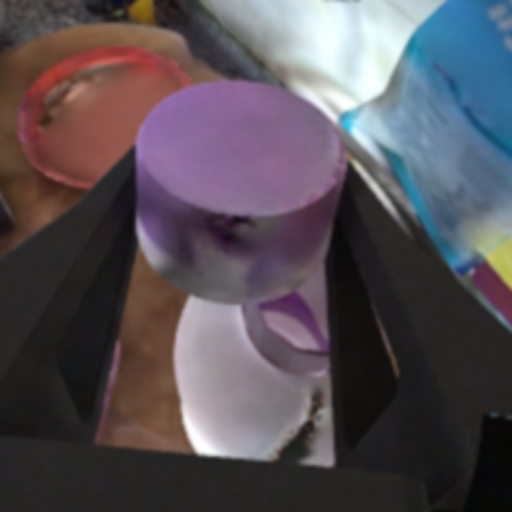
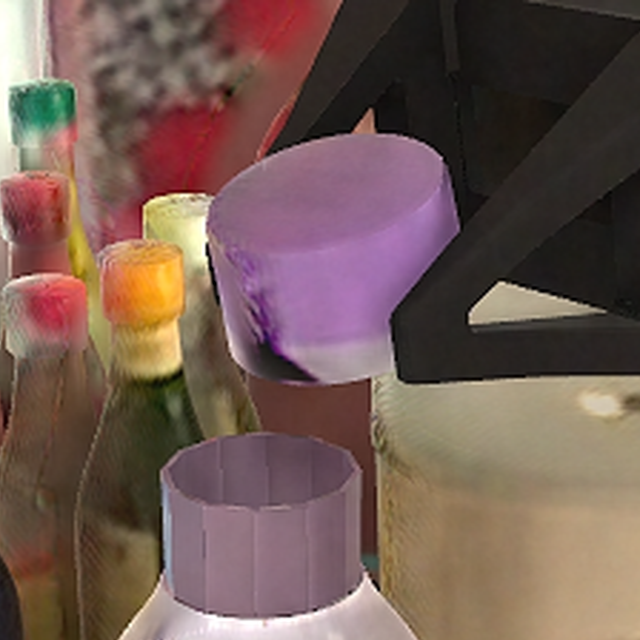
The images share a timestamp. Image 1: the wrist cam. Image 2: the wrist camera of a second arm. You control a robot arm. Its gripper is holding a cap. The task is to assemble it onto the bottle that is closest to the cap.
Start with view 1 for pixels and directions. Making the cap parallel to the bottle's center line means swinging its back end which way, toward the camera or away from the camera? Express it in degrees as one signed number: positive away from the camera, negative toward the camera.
-15
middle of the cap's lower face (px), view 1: (233, 219)
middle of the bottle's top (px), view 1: (315, 285)
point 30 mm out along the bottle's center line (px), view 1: (334, 249)
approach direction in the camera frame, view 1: [-0.04, 0.58, 0.81]
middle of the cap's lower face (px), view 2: (351, 318)
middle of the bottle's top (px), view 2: (260, 470)
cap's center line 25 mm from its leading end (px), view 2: (326, 203)
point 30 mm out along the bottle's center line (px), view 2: (258, 335)
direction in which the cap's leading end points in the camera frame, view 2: [0.25, 0.73, 0.64]
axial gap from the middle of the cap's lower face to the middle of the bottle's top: 40.6 mm
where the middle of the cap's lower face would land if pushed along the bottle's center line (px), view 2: (349, 508)
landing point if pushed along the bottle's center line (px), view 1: (228, 274)

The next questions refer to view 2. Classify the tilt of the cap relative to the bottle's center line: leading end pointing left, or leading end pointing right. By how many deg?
right, 11 deg

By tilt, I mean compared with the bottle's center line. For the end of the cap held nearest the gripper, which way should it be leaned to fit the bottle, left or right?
right
